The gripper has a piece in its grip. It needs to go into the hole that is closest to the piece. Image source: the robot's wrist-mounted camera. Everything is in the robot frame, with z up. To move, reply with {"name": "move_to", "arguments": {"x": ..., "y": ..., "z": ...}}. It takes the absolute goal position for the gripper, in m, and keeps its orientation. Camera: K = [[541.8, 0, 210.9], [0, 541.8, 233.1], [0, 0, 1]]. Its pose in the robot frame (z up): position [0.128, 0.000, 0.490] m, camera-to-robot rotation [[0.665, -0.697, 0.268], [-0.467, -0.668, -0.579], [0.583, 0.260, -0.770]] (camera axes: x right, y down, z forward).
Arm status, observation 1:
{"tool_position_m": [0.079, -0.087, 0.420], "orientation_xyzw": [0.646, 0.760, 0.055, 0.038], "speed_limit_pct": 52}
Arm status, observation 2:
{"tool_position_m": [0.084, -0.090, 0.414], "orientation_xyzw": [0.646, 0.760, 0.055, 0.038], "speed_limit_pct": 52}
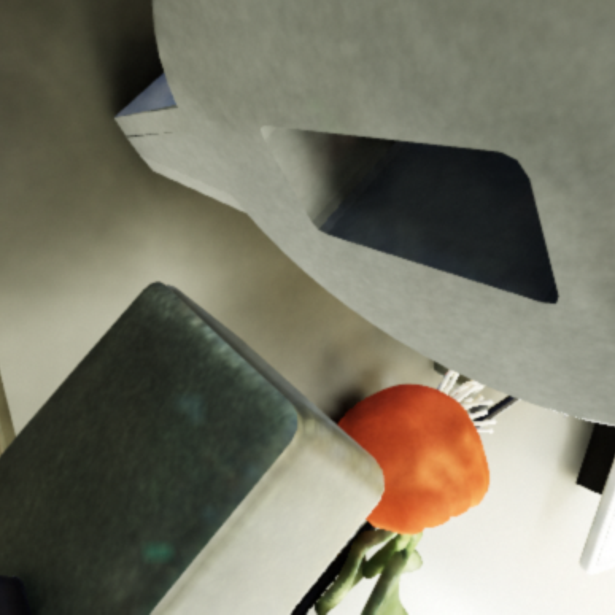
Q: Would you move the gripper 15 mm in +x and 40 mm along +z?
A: {"name": "move_to", "arguments": {"x": 0.099, "y": -0.090, "z": 0.454}}
